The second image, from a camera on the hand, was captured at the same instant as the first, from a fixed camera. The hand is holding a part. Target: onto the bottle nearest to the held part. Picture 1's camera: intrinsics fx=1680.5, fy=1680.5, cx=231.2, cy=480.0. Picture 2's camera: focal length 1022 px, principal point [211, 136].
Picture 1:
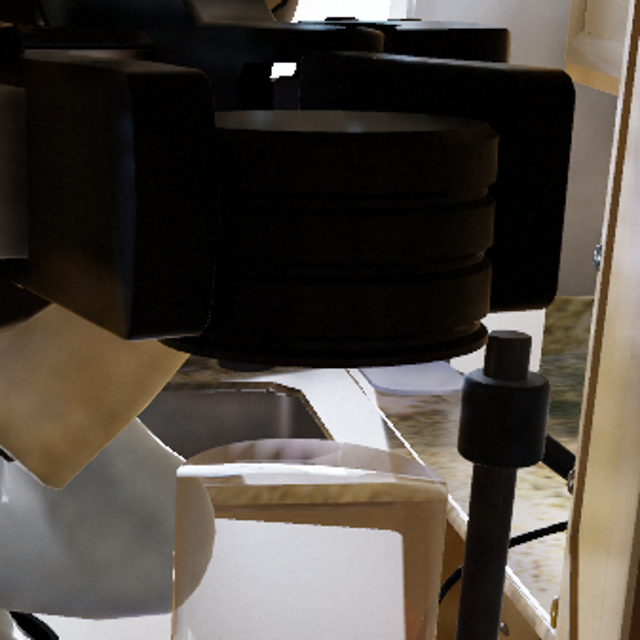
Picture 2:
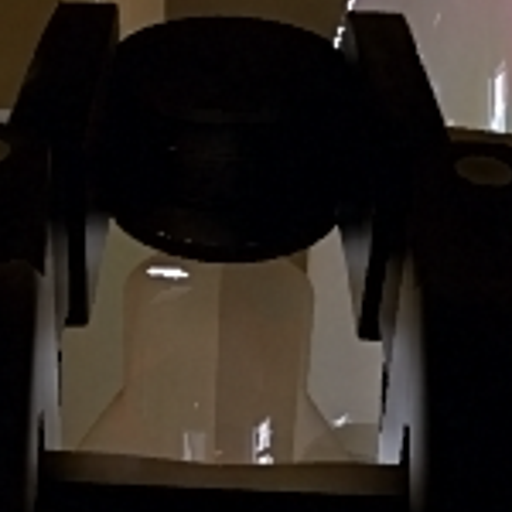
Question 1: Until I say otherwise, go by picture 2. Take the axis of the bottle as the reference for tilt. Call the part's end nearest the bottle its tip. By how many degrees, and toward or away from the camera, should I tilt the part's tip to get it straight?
4 degrees, toward the camera.
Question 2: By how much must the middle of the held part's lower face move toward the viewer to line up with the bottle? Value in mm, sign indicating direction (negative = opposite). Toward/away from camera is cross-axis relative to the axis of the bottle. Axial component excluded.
0.0
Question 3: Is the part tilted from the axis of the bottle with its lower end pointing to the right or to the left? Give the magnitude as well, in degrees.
0°
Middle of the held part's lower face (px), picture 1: [319, 336]
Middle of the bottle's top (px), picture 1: [312, 481]
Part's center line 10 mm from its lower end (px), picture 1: [322, 223]
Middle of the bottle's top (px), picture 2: [219, 290]
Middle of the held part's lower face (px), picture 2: [224, 196]
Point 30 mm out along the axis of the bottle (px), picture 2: [227, 75]
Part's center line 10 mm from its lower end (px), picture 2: [227, 126]
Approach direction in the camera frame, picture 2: [-0.03, 0.92, 0.40]
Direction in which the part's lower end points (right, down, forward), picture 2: [-0.03, 0.88, 0.47]
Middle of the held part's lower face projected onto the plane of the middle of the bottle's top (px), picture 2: [220, 290]
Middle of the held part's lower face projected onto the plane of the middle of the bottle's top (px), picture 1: [310, 481]
